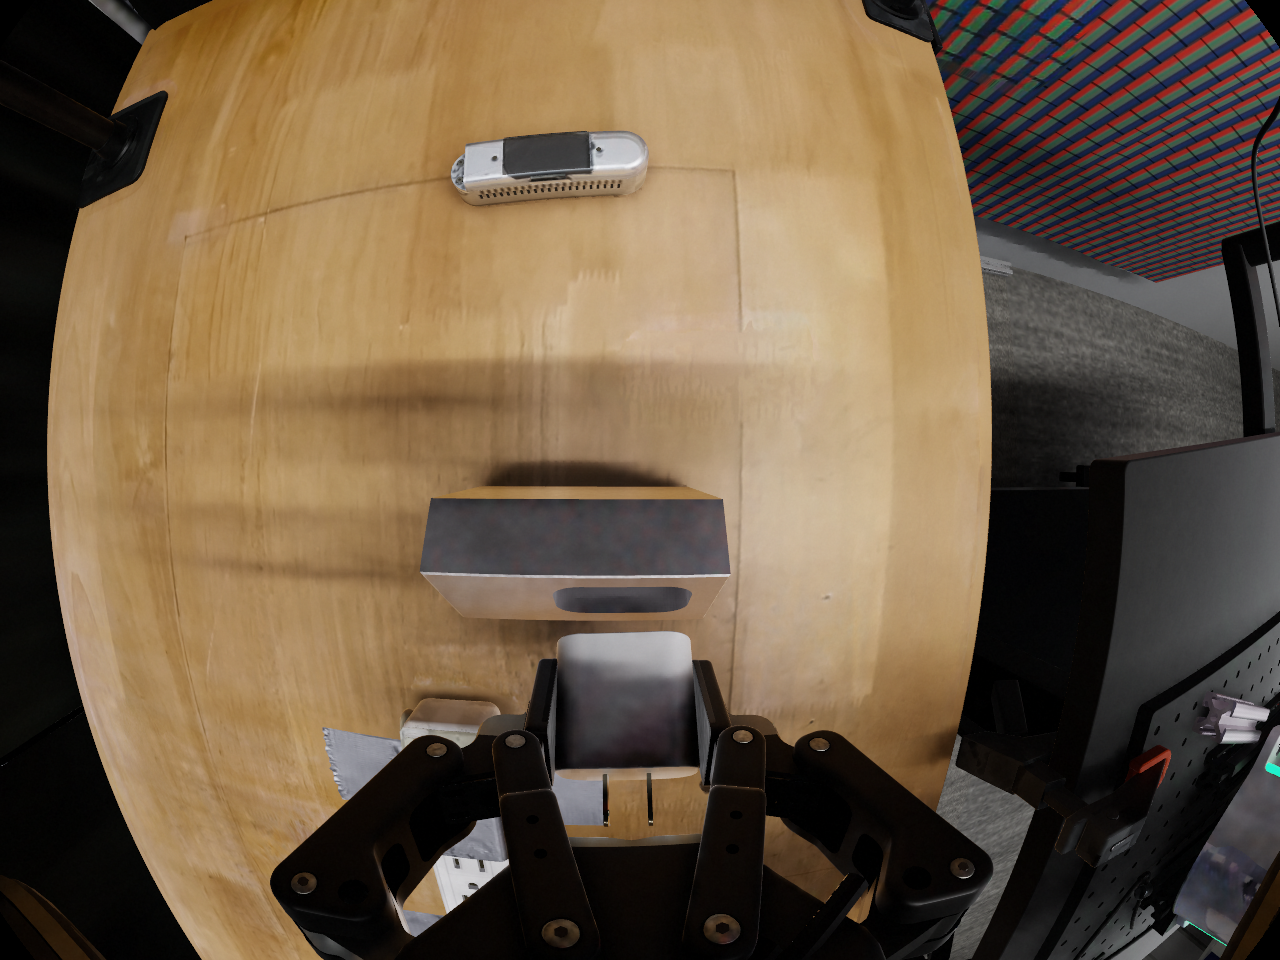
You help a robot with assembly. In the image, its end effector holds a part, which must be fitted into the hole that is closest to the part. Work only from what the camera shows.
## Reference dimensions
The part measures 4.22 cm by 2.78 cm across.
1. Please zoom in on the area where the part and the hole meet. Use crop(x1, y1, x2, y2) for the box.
crop(450, 520, 780, 850)
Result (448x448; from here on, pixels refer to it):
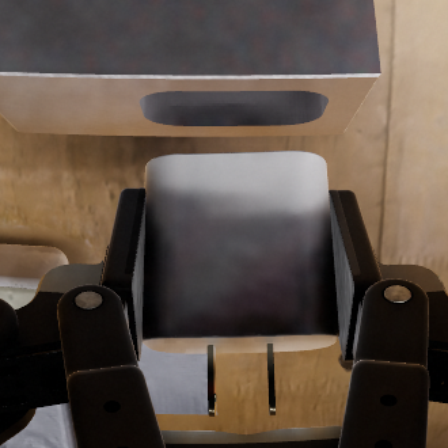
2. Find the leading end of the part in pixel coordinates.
(236,173)
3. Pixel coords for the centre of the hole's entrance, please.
(233,110)
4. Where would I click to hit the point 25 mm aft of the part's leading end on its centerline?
(238,274)
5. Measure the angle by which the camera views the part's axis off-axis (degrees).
69
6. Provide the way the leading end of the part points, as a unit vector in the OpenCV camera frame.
[-0.03, -0.77, 0.63]
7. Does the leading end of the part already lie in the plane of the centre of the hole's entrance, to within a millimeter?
No
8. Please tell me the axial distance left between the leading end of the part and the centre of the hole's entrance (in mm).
14.2
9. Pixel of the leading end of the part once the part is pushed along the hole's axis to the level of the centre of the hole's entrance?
(235,117)
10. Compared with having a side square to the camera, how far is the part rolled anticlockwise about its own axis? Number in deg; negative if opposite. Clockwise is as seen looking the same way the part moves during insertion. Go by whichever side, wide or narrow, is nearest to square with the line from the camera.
2
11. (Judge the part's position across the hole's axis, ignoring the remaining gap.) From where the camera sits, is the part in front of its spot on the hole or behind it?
behind
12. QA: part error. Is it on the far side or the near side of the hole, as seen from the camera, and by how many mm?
Far side, 6.5 mm
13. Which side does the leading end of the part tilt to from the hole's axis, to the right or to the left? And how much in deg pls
0°
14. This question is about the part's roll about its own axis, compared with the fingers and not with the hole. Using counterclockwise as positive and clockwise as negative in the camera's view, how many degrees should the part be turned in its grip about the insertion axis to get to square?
-4°
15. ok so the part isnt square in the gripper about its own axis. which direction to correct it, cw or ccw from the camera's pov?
cw
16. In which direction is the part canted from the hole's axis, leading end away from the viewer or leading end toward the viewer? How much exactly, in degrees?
10° away
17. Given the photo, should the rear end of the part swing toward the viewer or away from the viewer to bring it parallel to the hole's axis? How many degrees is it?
10° away
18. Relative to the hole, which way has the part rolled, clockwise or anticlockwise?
Anticlockwise
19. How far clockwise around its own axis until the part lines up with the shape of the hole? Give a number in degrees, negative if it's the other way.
3
